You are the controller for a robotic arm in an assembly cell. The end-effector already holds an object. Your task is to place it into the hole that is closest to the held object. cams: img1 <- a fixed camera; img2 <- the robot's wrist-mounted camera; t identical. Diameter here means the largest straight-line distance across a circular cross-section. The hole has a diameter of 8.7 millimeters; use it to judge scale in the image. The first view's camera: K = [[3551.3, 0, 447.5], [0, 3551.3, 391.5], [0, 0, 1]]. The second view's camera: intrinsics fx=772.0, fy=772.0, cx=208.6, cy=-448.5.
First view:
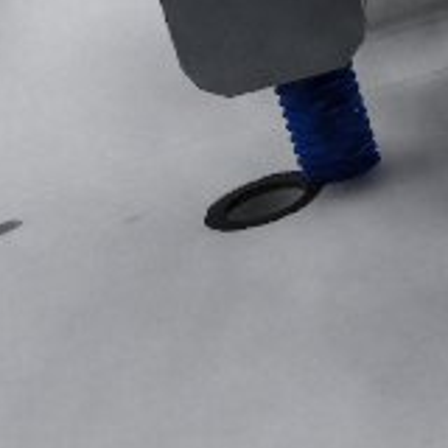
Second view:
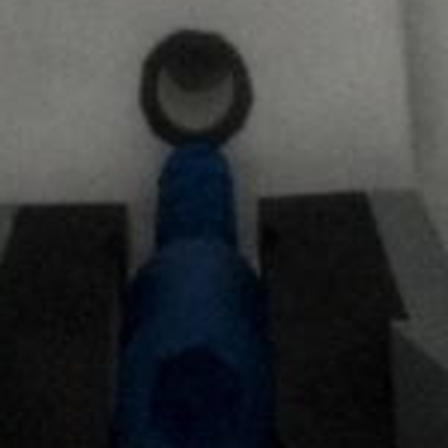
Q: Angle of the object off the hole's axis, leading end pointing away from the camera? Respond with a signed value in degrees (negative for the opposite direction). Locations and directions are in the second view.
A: 0
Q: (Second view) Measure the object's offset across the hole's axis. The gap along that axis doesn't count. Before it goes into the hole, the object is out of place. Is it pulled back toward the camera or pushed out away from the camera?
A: Pushed out
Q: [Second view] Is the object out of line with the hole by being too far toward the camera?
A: No
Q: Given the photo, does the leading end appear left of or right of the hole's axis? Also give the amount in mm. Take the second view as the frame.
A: Right, 0.6 mm
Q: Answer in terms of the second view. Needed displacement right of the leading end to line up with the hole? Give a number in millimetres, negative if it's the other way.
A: -0.6
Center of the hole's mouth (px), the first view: [264, 200]
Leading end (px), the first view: [341, 168]
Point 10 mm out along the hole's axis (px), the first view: [233, 111]
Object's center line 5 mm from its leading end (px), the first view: [326, 123]
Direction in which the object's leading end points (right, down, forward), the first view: [0.28, 0.88, 0.39]
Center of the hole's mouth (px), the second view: [195, 90]
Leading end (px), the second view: [196, 181]
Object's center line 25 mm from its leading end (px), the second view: [194, 365]
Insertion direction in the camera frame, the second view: [0.01, 0.22, 0.98]
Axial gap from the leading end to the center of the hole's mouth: 1.1 mm
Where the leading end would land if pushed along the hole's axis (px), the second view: [196, 175]
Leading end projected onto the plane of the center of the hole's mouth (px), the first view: [344, 177]
